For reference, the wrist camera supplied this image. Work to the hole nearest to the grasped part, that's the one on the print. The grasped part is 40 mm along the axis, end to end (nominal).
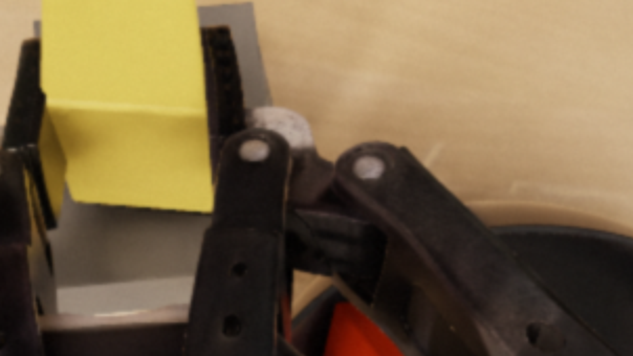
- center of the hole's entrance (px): (139, 140)
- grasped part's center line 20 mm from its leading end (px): (130, 98)
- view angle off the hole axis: 22 degrees
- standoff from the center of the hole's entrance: 4.2 mm
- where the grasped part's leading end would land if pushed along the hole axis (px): (139, 153)
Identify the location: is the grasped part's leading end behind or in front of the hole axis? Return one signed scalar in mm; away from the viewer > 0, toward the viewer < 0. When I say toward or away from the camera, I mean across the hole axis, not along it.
-3.4
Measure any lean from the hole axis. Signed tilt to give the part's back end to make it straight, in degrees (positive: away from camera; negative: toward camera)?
-11°
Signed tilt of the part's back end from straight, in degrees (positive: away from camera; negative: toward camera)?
+11°
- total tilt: 11 degrees
